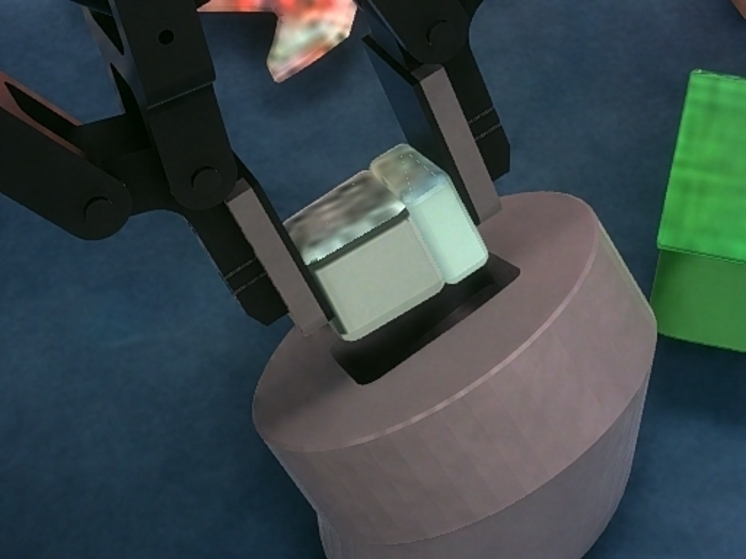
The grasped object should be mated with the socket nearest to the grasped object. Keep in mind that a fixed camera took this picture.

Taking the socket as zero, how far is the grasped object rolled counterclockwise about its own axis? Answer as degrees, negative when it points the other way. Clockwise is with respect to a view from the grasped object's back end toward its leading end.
-3.9
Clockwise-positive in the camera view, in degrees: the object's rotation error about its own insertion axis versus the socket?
3.9°
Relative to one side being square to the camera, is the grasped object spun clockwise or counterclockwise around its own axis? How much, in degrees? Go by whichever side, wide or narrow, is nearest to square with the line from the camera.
6.6° counterclockwise
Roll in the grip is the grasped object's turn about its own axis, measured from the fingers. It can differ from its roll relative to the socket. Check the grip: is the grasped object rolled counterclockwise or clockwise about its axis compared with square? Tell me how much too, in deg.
1.3° clockwise
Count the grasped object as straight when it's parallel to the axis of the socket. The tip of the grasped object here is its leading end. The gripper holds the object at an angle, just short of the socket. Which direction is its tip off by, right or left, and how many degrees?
Left, 3.7 degrees
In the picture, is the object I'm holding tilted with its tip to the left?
Yes
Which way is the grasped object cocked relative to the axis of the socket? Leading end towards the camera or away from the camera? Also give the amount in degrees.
4.7° away
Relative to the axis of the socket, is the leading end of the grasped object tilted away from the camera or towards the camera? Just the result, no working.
Away
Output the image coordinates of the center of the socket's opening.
(419, 312)
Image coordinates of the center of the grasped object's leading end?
(402, 284)
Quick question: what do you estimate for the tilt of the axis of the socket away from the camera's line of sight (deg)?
66.1
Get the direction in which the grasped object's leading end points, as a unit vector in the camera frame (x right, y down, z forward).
[0.44, 0.78, 0.45]
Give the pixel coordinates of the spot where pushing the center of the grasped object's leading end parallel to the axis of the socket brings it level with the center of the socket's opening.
(420, 311)
